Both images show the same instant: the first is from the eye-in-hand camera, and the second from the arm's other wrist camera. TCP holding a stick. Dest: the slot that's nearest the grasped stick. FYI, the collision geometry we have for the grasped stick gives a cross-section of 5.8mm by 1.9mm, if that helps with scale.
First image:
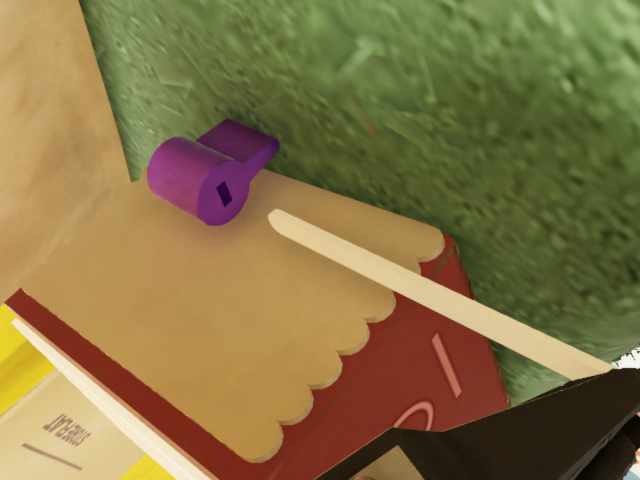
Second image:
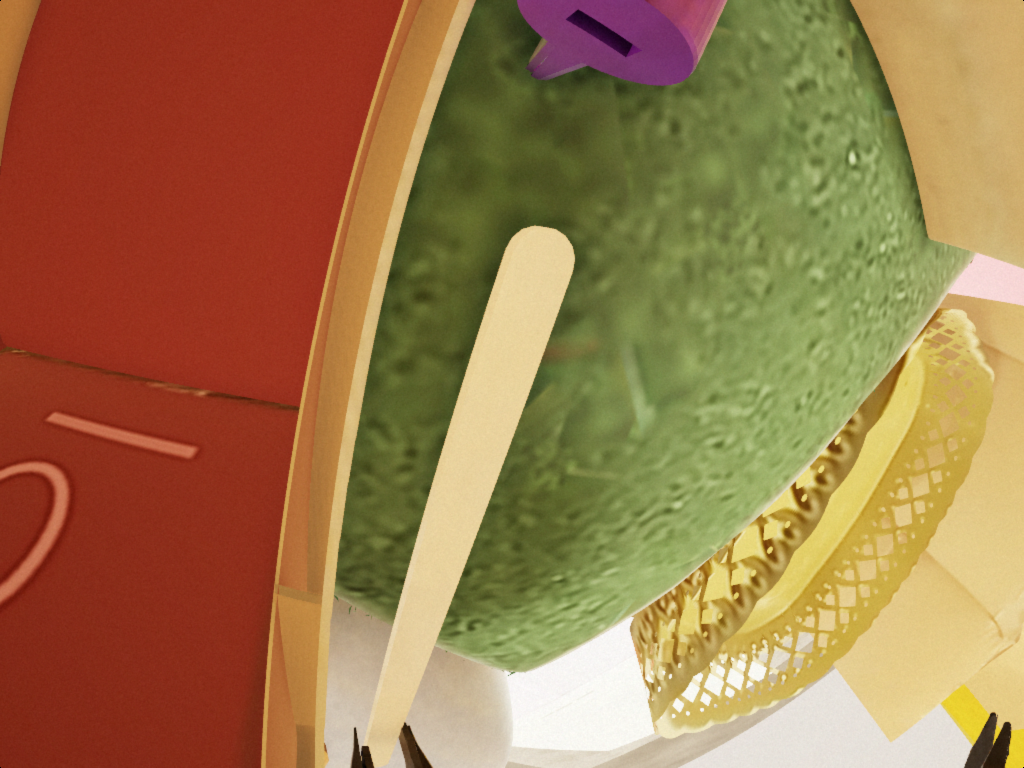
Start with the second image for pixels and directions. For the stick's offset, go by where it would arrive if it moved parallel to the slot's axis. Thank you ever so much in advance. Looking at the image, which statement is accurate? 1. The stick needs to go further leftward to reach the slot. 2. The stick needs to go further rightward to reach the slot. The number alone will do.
1
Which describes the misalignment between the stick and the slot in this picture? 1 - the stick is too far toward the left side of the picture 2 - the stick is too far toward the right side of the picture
2
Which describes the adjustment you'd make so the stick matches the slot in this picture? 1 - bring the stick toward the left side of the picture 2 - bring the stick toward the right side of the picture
1
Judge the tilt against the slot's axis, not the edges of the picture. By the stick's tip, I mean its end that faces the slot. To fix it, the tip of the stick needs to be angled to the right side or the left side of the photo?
It needs to be angled to the right side.
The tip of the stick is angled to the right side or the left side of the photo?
It is angled to the left side.
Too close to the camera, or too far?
Too close.
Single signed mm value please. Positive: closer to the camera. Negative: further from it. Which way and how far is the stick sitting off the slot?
0.7
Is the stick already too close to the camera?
Yes
